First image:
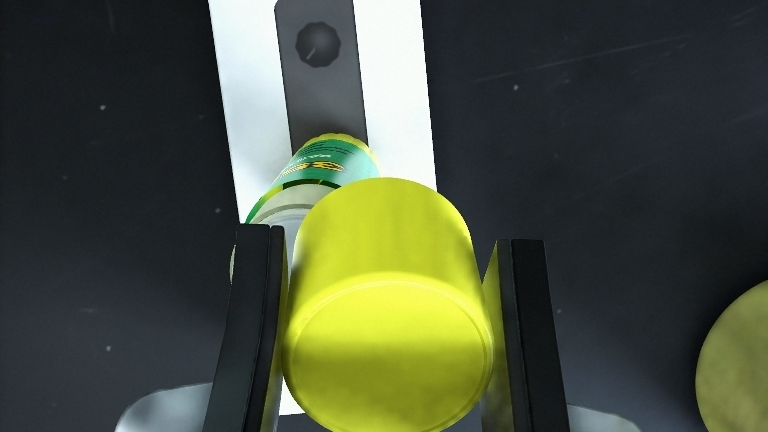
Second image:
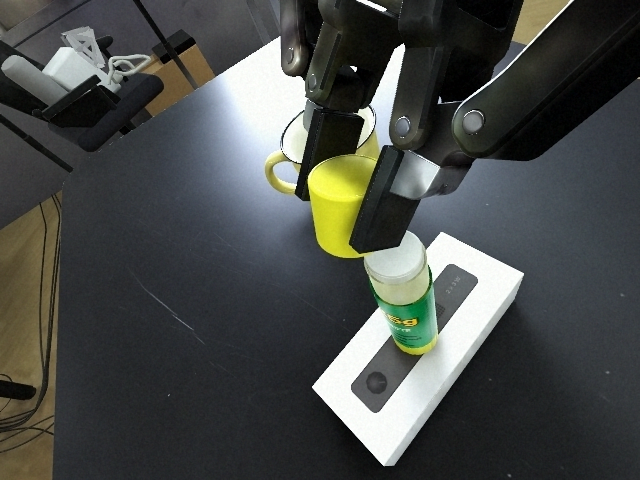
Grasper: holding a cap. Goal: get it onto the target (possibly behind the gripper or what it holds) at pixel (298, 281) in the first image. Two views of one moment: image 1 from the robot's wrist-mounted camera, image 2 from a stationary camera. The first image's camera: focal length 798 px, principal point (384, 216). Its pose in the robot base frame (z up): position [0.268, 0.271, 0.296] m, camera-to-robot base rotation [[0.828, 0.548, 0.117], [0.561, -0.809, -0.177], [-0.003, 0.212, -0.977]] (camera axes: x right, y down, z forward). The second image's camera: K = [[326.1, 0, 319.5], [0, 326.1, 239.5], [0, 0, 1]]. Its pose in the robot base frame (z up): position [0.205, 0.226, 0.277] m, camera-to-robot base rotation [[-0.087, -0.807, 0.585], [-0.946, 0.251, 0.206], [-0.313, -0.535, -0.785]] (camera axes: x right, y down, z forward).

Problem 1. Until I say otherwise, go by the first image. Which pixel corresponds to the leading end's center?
(383, 257)

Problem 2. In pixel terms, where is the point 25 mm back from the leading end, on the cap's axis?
(387, 348)

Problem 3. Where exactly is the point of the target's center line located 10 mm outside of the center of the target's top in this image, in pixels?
(292, 298)

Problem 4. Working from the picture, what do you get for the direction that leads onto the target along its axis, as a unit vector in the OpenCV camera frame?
[0.00, -0.21, 0.98]

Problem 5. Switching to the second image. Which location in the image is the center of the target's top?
(392, 251)

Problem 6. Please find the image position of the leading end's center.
(351, 232)

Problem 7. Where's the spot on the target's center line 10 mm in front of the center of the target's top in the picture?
(389, 239)

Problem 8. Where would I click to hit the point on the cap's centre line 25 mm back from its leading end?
(348, 183)

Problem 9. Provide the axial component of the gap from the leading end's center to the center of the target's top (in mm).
9 mm

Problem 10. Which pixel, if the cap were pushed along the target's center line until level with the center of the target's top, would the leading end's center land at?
(356, 243)

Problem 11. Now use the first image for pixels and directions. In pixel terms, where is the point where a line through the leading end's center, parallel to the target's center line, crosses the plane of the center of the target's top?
(383, 244)

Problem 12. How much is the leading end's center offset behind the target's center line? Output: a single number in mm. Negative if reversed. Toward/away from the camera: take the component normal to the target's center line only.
-10

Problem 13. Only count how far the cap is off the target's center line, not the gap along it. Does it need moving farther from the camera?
Yes.

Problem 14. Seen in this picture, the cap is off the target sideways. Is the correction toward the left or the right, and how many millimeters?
Toward the left, 14 mm

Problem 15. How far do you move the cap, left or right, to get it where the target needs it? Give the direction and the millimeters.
14 mm left

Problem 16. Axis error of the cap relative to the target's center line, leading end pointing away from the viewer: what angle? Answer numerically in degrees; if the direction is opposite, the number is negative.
-15.3

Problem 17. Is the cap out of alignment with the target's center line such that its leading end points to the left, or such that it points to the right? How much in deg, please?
left, 5.0°

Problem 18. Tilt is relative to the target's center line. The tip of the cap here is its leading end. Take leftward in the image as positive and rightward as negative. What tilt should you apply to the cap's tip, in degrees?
-5.0°
